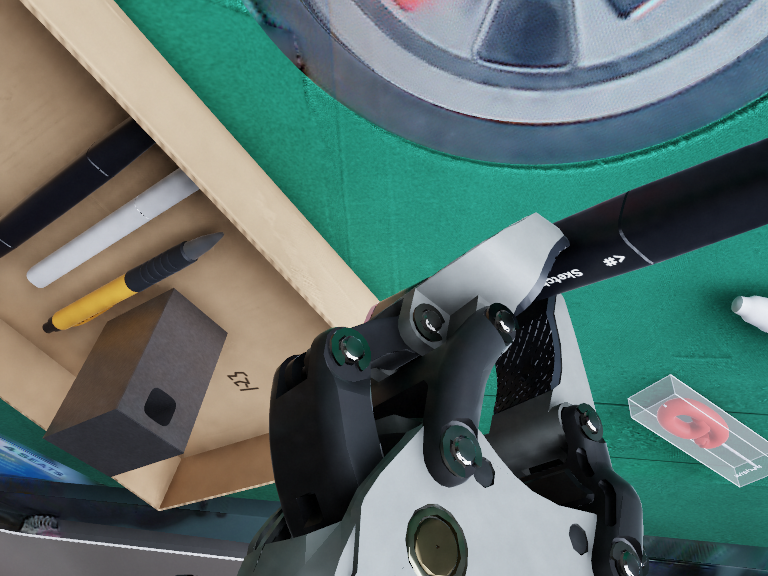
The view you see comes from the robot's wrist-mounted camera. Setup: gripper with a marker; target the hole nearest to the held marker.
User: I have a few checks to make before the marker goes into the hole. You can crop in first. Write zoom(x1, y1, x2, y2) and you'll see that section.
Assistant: zoom(20, 156, 440, 576)
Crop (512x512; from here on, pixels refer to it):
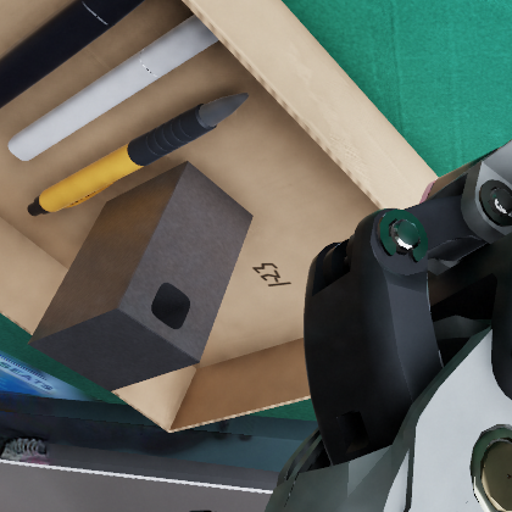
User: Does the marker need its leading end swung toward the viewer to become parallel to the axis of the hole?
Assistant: Yes
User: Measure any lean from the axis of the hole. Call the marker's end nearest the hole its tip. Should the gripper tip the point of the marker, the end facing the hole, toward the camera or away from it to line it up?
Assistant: Toward the camera
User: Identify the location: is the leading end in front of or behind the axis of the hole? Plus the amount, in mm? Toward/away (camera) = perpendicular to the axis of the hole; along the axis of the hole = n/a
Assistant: 1 mm behind
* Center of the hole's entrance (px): x=171, y=305
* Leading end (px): x=437, y=204
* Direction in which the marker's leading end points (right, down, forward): [-0.52, 0.24, 0.82]
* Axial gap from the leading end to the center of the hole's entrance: 125 mm
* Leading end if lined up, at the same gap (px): x=435, y=204
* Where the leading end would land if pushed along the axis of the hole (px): x=173, y=306
